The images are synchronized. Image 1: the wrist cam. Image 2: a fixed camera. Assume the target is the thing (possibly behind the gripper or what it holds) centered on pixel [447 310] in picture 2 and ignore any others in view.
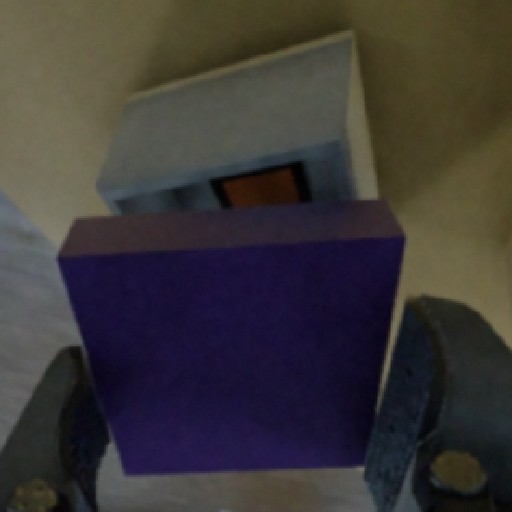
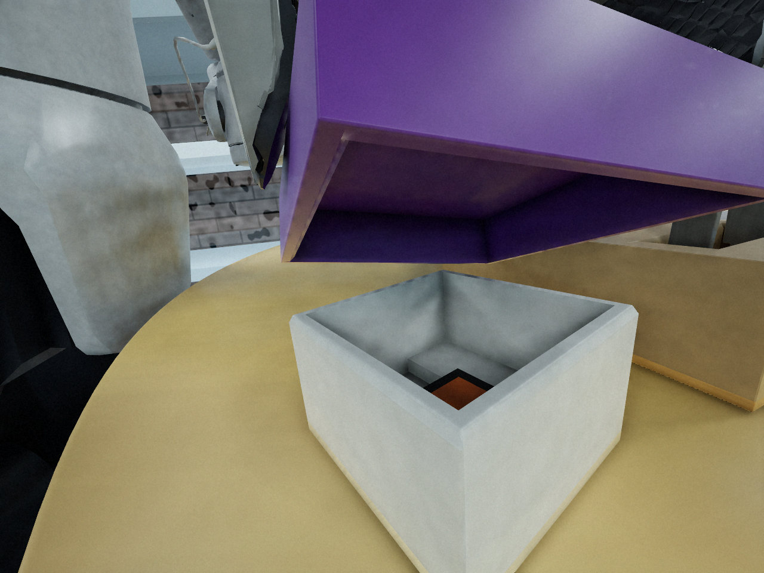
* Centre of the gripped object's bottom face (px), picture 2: [459, 239]
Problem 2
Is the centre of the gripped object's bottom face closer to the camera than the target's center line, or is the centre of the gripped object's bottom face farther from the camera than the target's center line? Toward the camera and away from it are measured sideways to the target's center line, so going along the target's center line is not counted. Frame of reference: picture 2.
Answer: Closer
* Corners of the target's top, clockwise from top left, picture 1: [93, 191], [344, 135], [379, 318], [192, 336]
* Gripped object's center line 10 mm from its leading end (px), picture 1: [237, 360]
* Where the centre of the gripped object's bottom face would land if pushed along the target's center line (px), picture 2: [461, 322]
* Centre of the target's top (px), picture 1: [249, 260]
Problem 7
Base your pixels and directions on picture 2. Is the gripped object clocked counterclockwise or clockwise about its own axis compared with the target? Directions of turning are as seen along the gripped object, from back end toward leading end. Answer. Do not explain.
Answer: Clockwise
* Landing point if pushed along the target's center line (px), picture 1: [246, 280]
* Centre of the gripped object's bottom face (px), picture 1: [237, 335]
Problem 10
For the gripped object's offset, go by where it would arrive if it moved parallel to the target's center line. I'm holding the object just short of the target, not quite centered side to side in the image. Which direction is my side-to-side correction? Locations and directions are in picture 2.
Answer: Leftward.
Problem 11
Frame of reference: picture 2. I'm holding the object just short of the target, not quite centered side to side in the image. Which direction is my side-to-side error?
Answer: Rightward.
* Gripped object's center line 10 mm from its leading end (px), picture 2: [456, 190]
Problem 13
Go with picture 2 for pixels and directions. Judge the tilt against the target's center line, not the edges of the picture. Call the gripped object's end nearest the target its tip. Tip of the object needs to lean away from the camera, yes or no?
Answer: Yes
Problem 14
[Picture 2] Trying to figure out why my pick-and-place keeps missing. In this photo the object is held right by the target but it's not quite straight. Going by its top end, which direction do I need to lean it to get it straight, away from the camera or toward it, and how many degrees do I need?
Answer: Toward the camera, 21°
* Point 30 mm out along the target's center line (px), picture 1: [232, 359]
